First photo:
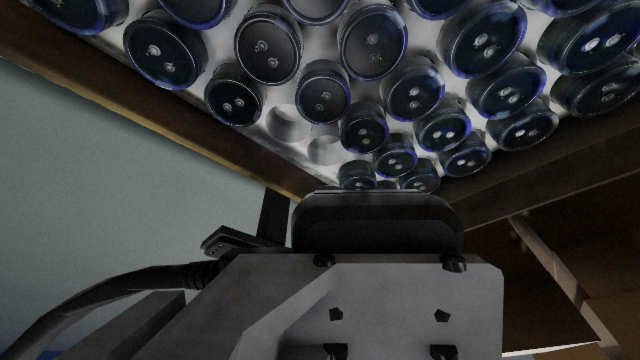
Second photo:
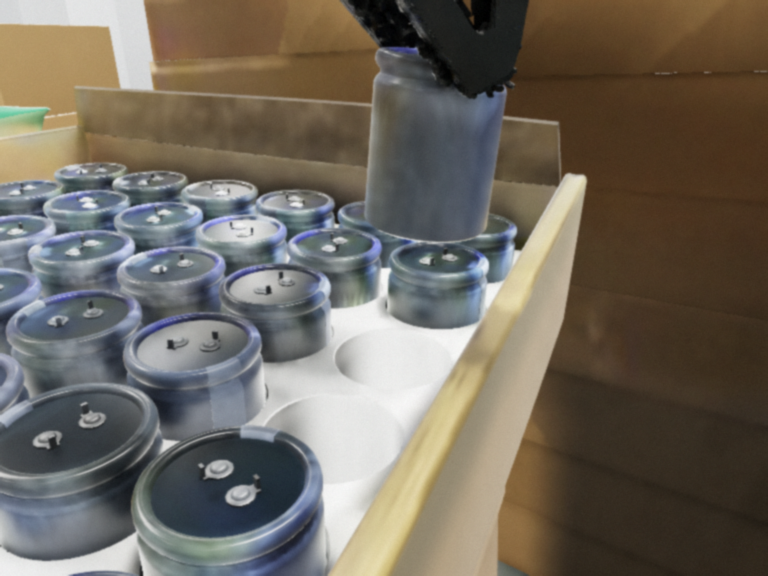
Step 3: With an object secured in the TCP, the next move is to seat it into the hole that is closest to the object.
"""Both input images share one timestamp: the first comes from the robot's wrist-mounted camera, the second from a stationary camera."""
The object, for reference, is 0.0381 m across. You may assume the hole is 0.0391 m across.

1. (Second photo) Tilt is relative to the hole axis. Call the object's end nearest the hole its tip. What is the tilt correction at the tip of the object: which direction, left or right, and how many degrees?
Right, 4°
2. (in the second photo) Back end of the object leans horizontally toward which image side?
Right
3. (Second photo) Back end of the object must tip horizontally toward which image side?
Left
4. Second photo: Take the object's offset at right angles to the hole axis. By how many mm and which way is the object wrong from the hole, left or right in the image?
8.8 mm right
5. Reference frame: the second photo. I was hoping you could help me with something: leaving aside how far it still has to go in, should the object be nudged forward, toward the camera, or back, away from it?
forward
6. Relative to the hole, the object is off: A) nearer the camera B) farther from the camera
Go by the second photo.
B
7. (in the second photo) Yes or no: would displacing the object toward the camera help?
Yes
